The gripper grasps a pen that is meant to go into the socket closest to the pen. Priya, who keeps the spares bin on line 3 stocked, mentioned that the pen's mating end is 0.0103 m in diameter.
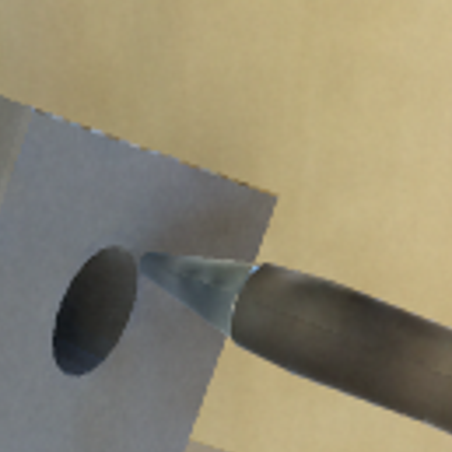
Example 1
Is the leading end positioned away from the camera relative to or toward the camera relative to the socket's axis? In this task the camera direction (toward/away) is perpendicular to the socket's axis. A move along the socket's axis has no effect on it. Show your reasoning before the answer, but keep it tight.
Leading end at (143, 262), socket at (96, 311)
Gap along the axis ≈ 2.0 mm
Pushed straight in, it lands at (128, 255)
Its miss has a component of 7.4 px away from the camera
Scale that way ≈ 4.52 px/mm
Offset = 7.4 / 4.52 = 1.6 mm
So: Away

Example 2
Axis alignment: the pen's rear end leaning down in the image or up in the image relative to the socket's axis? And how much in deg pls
Up, 1°

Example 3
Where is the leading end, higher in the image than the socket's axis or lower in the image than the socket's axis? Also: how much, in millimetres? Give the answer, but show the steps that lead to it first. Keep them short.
Leading end at (143, 262), socket at (96, 311)
Gap along the axis ≈ 2.0 mm
Pushed straight in, it lands at (128, 255)
Its miss has a component of 63.8 px up in the image
Scale that way ≈ 9.24 px/mm
Offset = 63.8 / 9.24 = 6.9 mm
So: Higher, 6.9 mm
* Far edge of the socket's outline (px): (127, 323)
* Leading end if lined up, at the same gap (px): (111, 318)
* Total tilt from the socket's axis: 5°
